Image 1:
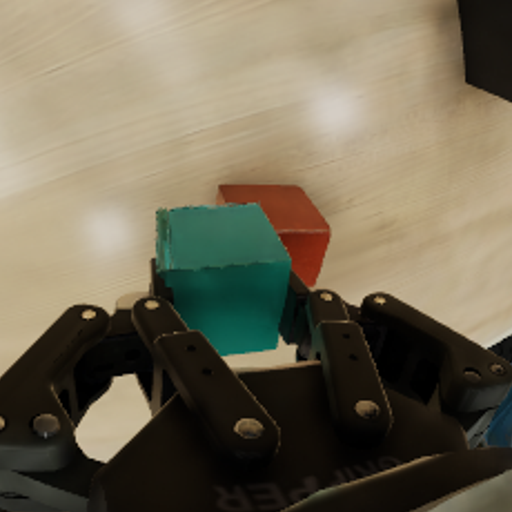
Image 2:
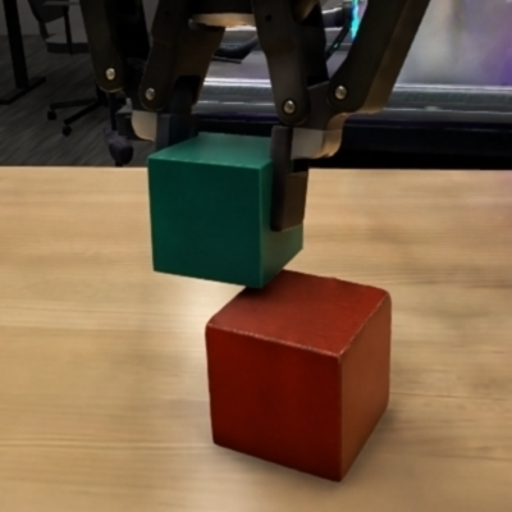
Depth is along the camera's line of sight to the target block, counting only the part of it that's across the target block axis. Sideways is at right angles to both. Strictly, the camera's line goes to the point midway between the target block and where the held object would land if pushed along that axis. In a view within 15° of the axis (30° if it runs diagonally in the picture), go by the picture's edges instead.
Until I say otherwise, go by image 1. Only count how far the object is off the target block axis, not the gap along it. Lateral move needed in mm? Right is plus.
26.9 mm
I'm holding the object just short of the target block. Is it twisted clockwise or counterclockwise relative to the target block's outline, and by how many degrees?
Counterclockwise, 5 degrees.
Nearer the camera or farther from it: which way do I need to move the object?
Farther from it.
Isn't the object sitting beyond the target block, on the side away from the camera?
No
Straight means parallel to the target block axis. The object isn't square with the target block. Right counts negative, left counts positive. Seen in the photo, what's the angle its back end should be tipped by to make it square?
2°
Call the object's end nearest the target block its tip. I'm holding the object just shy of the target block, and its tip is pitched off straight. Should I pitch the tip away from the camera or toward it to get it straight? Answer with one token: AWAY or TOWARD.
TOWARD
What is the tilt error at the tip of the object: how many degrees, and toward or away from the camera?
4° away from the camera
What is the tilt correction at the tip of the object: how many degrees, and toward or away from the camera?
4° toward the camera
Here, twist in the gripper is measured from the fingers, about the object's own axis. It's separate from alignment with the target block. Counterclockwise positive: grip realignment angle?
-5°
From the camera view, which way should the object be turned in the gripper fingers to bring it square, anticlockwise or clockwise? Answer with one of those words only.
clockwise
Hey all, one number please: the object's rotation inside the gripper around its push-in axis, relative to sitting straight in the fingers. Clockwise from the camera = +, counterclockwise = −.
-5°
